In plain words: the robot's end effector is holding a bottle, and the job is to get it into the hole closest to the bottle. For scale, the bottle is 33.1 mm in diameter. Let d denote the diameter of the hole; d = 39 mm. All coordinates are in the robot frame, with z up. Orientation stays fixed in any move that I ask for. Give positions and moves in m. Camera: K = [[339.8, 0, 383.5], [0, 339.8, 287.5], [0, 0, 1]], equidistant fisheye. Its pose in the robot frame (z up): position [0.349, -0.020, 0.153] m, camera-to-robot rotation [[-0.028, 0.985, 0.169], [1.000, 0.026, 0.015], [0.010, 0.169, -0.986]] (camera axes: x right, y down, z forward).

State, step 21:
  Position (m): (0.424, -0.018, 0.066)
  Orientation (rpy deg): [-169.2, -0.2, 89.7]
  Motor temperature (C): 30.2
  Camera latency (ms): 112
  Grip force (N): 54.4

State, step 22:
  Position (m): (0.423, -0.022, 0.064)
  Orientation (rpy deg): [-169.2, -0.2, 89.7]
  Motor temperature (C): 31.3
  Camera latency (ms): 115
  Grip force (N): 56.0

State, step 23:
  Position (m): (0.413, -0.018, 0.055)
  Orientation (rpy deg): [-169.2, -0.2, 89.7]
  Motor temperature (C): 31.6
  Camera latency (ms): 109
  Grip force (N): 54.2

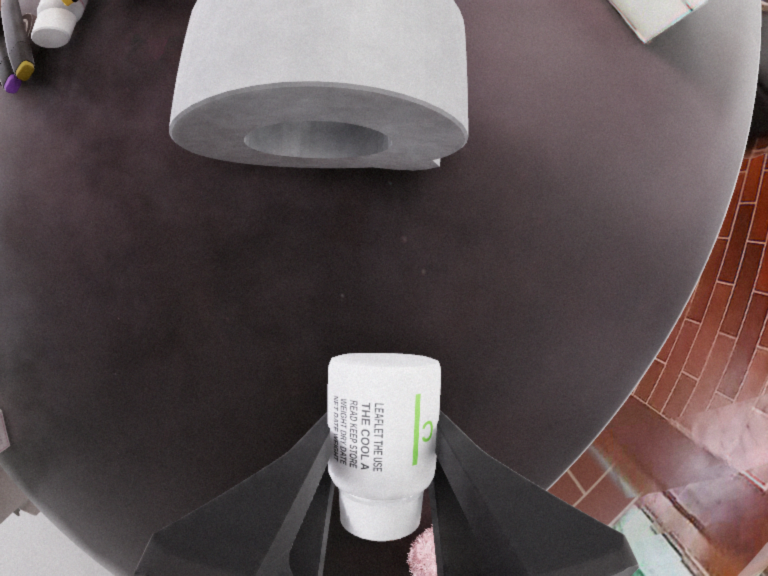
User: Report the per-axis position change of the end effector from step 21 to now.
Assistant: (-0.011, 0.000, -0.011)
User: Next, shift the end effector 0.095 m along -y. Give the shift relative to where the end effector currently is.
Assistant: (0.000, -0.095, 0.000)
